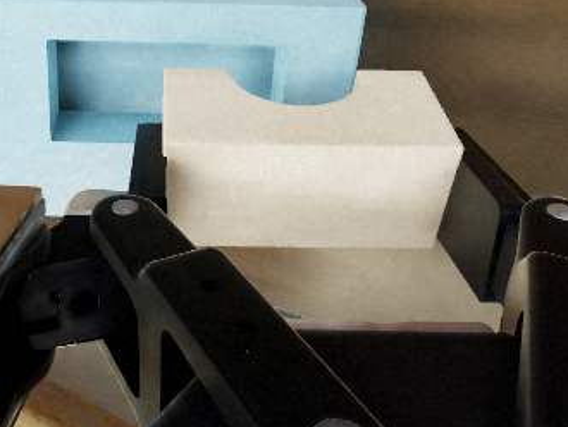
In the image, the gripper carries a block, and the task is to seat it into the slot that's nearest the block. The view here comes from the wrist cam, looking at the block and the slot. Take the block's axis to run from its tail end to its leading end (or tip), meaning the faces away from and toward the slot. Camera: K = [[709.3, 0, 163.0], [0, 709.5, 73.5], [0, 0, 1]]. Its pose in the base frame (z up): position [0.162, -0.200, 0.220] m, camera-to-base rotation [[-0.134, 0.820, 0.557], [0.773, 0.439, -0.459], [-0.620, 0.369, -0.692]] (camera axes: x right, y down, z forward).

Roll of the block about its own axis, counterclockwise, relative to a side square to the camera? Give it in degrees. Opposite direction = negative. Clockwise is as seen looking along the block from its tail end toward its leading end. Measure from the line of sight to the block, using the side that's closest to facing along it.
-17

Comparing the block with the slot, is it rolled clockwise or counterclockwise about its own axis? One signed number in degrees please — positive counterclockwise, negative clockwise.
1

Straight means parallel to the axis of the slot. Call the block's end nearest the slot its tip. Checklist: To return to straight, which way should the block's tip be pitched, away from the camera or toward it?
The tip should be pitched 7° away from the camera.

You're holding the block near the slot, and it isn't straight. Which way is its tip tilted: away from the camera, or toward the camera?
toward

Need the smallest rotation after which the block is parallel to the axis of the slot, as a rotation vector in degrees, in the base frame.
[0, -6, 5]

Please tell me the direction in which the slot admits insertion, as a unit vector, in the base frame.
[0.15, -0.61, -0.78]

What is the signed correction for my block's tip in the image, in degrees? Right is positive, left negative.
-2°

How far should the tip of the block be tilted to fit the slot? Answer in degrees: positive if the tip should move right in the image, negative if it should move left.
-2°

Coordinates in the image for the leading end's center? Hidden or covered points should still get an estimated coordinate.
(286, 117)

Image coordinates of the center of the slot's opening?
(166, 95)

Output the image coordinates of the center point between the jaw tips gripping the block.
(290, 151)

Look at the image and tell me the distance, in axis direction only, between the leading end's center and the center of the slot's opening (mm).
13.0

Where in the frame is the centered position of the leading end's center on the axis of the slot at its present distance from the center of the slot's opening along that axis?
(166, 119)

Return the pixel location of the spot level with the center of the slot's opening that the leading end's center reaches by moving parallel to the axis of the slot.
(278, 93)
